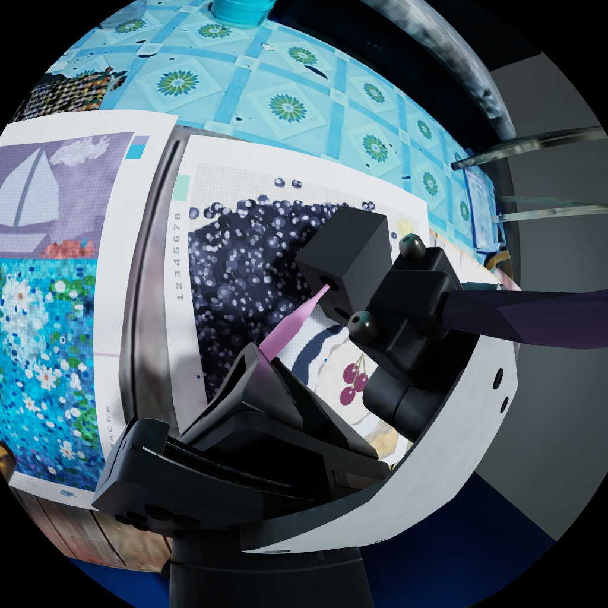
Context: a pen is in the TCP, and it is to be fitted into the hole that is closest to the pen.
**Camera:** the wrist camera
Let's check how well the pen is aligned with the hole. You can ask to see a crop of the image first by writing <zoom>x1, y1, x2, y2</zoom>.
<zoom>270, 240, 370, 340</zoom>
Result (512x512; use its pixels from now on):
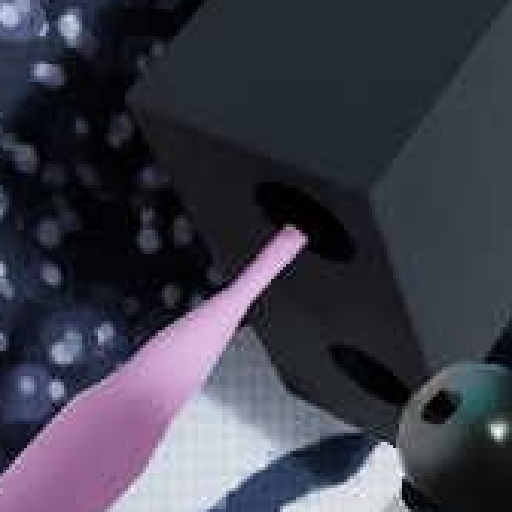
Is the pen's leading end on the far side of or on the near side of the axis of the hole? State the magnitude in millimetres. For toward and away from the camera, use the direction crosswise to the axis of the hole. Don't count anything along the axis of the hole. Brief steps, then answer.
Leading end at (298, 231), hole at (304, 222)
Gap along the axis ≈ 1.3 mm
Pushed straight in, it lands at (305, 222)
Its miss has a component of 0.1 px to the far side
Scale that way ≈ 3.47 px/mm
Offset = 0.1 / 3.47 = 0.0 mm
Answer: 0.0 mm
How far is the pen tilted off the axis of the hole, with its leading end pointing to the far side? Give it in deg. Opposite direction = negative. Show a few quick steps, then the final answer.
If it were straight, the pen would be seen about 69° from end-on
It's seen about 88° from end-on
Its back end leans 88 - 69 = 19° to the far side, so its leading end points to the near side
Answer: -19
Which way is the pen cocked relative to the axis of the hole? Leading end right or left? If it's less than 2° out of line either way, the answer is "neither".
right
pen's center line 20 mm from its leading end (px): (171, 368)
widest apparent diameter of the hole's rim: 122 px
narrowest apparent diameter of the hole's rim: 45 px
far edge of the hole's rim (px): (291, 239)
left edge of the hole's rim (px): (254, 185)
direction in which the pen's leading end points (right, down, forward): [0.68, -0.73, -0.09]
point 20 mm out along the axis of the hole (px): (194, 367)
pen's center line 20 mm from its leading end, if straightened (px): (187, 378)
